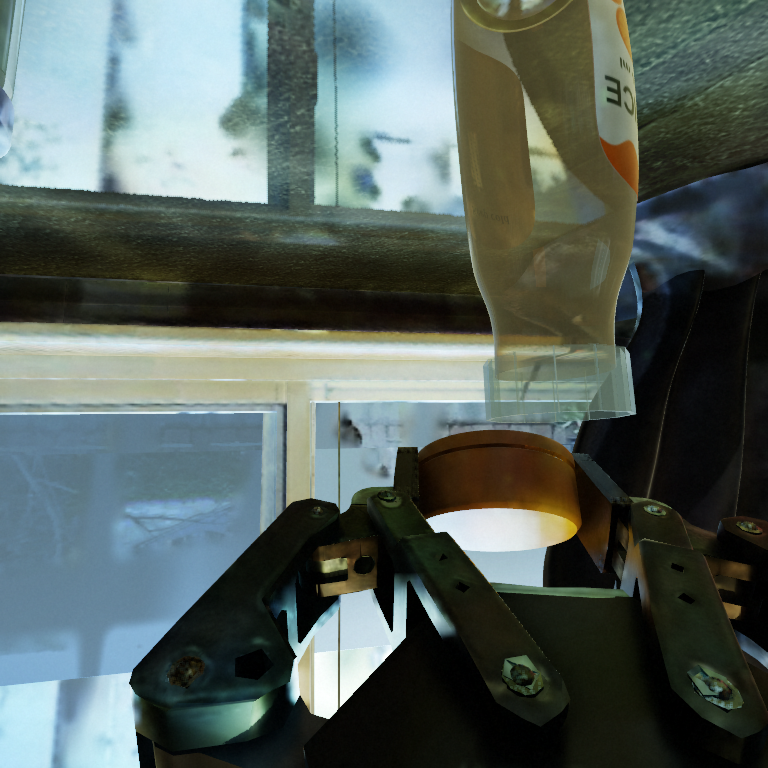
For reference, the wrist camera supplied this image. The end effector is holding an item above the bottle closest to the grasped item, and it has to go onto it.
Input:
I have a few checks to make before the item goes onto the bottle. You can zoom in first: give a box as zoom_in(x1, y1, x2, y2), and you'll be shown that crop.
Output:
zoom_in(250, 200, 700, 650)
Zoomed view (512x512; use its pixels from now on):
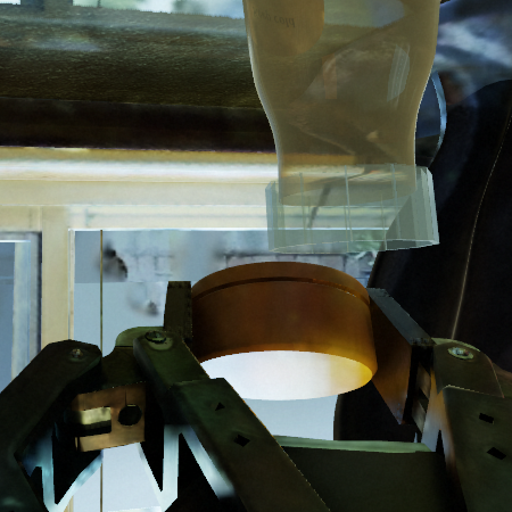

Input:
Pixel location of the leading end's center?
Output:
(273, 300)

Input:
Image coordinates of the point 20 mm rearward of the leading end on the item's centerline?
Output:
(278, 365)

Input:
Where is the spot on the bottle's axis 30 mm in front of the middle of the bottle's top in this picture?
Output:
(358, 350)

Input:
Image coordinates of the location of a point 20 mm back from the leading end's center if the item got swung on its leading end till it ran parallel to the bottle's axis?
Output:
(277, 368)

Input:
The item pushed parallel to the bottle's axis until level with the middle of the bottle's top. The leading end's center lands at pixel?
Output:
(270, 250)

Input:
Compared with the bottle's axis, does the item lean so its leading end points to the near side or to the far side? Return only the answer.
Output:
far side

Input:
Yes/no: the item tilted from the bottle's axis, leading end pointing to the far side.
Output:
yes

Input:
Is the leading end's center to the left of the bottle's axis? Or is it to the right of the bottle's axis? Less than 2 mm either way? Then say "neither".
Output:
left

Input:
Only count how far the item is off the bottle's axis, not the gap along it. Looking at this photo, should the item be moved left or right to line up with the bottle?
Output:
It should be moved right.

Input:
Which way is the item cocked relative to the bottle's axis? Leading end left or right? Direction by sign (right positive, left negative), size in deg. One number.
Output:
-2

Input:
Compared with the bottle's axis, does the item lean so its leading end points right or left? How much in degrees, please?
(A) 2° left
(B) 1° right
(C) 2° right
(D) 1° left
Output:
A
